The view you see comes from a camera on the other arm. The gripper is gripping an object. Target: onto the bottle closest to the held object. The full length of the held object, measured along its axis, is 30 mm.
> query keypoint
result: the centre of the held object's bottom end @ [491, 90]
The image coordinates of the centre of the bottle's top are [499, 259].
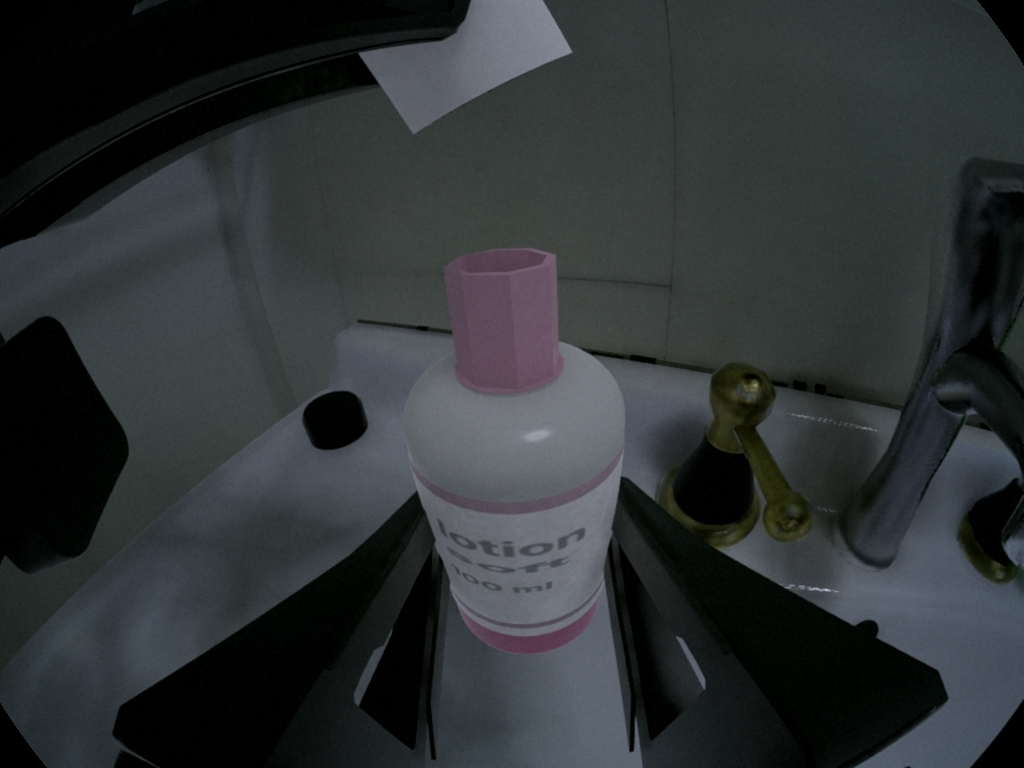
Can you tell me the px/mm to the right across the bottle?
6.1
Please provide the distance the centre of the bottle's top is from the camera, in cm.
6.9 cm
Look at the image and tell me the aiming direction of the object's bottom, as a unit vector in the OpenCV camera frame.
[0.47, 0.66, 0.58]
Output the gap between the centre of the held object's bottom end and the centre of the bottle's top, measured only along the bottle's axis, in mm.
26.3
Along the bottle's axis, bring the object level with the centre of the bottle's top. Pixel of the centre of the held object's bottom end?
[506, 273]
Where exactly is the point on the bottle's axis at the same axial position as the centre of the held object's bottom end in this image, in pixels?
[485, 99]
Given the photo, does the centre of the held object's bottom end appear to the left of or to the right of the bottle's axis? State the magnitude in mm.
0.9 mm right
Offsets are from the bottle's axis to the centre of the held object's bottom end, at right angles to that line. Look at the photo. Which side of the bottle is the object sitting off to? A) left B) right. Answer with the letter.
B
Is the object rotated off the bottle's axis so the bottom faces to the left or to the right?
right
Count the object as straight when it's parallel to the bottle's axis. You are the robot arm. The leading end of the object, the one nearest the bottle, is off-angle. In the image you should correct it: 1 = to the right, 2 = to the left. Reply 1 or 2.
2
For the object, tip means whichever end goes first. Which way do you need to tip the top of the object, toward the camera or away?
away
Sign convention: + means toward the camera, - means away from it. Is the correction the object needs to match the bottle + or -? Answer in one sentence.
The correction is -.
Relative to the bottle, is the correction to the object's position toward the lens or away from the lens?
Away from the lens
